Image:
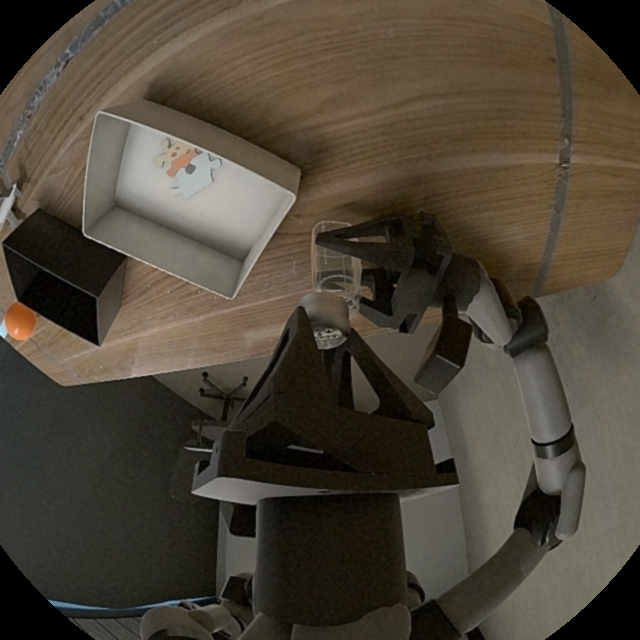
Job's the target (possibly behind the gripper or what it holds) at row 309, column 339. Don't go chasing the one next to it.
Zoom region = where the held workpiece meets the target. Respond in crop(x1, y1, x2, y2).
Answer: crop(240, 220, 370, 350)
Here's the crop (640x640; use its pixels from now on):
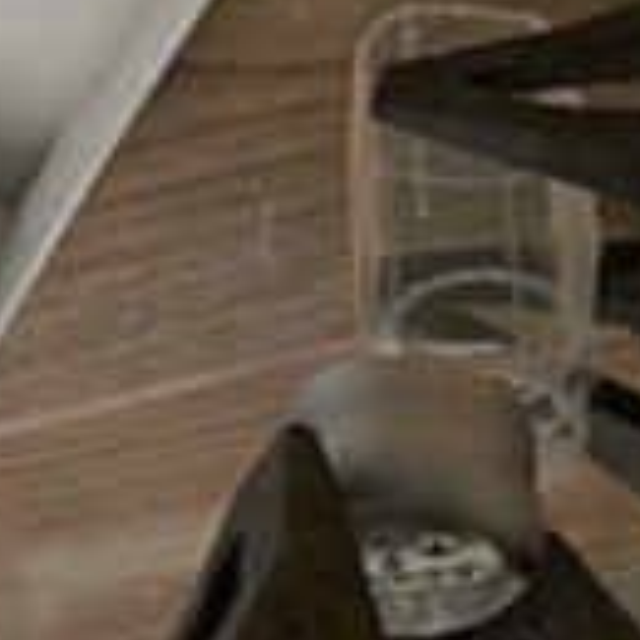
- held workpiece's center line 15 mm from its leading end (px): (402, 537)

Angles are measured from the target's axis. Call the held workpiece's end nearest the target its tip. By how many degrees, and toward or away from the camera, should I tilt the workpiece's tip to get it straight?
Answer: 2.7 degrees, away from the camera.

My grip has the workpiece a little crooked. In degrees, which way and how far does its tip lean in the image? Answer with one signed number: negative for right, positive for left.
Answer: -3.0°

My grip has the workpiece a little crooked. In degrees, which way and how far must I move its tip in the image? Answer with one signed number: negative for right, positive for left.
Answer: 3.0°

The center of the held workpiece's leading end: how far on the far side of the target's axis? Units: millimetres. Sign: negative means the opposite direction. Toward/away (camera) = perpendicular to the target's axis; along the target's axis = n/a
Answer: -19.4
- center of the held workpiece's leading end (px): (406, 442)

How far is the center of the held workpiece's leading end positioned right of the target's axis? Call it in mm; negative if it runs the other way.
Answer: -11.1

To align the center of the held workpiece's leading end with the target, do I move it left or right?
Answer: right
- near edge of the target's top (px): (486, 365)
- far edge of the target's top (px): (489, 505)
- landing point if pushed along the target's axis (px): (404, 346)
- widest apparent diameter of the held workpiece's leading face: 260 px
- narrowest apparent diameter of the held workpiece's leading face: 169 px
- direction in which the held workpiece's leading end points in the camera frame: [0.04, -0.79, 0.62]
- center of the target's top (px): (487, 439)
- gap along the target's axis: 18.0 mm
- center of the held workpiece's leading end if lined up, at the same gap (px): (494, 534)
